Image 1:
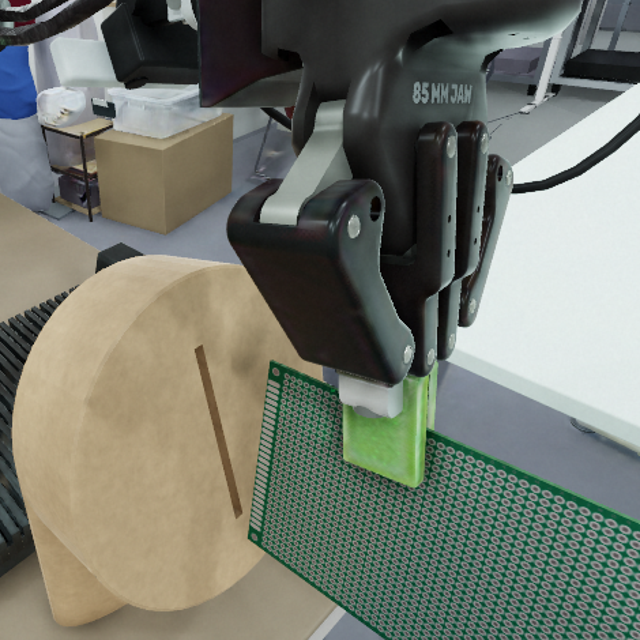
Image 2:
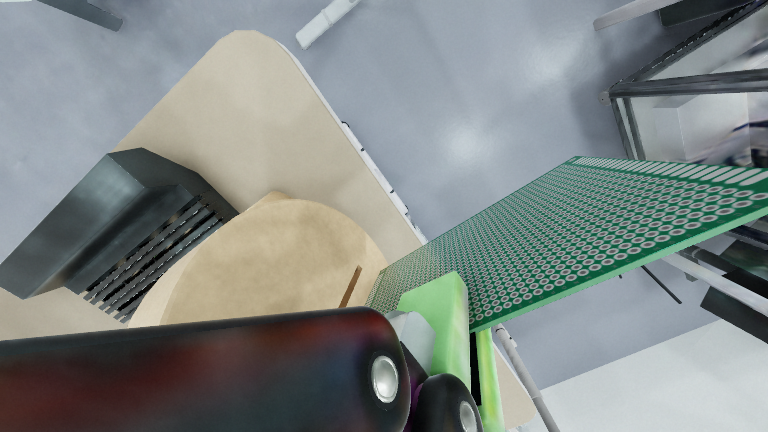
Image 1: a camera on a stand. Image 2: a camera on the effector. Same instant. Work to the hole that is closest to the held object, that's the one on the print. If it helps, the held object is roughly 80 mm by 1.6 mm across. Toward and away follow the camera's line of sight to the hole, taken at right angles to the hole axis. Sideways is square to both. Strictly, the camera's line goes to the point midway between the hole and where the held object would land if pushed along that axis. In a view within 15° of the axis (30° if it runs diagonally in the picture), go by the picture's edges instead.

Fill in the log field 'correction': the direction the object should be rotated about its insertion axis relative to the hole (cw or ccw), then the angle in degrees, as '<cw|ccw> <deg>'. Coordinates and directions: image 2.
ccw 12.7
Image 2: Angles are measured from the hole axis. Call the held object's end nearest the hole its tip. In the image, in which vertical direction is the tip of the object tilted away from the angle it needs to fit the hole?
Down
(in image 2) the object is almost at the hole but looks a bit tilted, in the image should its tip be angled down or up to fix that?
its tip should be angled up.
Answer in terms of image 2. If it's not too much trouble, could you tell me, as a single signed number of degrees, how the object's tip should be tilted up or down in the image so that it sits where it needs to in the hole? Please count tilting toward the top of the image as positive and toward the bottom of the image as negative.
+11.0°
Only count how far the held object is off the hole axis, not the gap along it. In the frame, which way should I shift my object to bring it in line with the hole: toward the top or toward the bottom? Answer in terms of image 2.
bottom
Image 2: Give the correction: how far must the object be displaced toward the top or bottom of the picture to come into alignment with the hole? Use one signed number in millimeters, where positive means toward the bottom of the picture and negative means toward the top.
+1.5 mm
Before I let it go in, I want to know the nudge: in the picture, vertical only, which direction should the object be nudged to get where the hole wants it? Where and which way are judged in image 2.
Down
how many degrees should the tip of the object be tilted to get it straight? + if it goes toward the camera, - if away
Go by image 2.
-5.3°
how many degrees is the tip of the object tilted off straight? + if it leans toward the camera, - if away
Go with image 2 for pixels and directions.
+5.3°
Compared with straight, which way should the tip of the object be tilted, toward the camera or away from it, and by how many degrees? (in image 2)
Away from the camera, 5.3°
